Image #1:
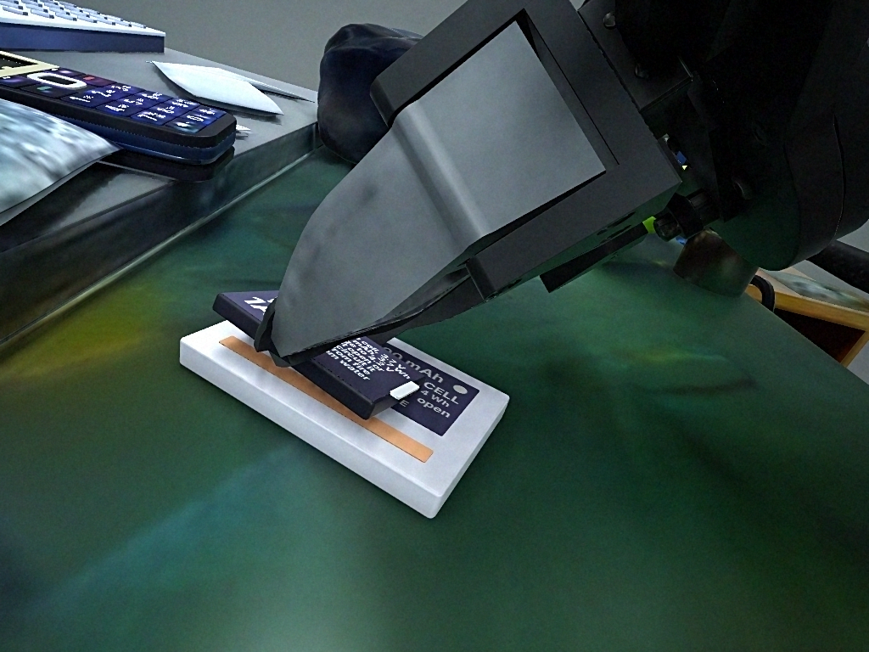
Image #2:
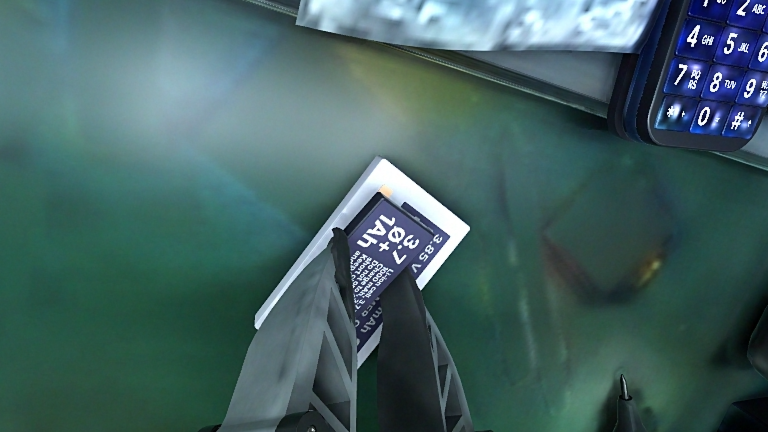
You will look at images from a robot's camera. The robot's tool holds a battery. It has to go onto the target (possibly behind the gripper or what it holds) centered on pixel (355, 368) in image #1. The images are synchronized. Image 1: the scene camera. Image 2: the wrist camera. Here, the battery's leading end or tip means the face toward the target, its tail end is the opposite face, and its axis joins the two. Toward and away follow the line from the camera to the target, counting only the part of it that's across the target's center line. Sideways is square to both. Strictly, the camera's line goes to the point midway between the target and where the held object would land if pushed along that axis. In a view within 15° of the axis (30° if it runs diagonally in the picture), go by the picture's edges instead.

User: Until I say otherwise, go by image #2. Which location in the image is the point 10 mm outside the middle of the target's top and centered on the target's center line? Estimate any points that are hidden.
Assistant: (374, 287)

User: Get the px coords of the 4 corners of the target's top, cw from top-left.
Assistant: (383, 156), (472, 228), (354, 375), (252, 328)

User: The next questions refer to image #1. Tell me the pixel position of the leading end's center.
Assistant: (321, 352)

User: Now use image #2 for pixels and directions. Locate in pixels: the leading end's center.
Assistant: (360, 260)

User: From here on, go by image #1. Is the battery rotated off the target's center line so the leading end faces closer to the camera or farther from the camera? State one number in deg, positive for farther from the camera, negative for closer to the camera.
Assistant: -10

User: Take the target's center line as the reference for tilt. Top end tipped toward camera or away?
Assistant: away

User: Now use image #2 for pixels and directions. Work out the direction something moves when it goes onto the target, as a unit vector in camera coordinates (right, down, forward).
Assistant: [-0.28, -0.31, 0.91]

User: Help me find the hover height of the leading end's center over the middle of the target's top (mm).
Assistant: 7.3 mm

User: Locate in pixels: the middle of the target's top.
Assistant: (367, 276)

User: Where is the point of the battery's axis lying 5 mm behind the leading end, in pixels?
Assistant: (365, 268)

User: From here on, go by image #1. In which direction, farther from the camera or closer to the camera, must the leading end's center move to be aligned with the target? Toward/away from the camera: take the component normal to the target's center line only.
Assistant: Farther

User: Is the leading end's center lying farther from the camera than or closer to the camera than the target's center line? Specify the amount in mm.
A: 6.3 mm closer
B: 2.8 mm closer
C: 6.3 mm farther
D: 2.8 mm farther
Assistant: A

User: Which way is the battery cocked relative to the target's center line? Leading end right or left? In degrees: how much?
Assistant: Left, 13 degrees

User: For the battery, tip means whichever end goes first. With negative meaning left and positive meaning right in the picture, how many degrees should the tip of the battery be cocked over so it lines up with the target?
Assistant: 13°

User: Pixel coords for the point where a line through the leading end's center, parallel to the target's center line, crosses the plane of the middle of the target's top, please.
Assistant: (317, 374)

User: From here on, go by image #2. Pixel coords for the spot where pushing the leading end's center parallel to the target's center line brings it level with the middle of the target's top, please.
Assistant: (356, 252)

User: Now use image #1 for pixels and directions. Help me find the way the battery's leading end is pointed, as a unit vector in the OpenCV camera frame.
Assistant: [-0.45, 0.85, 0.26]

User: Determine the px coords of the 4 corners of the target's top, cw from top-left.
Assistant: (176, 337), (302, 288), (512, 395), (442, 497)

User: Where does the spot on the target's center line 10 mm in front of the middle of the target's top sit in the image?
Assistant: (362, 340)
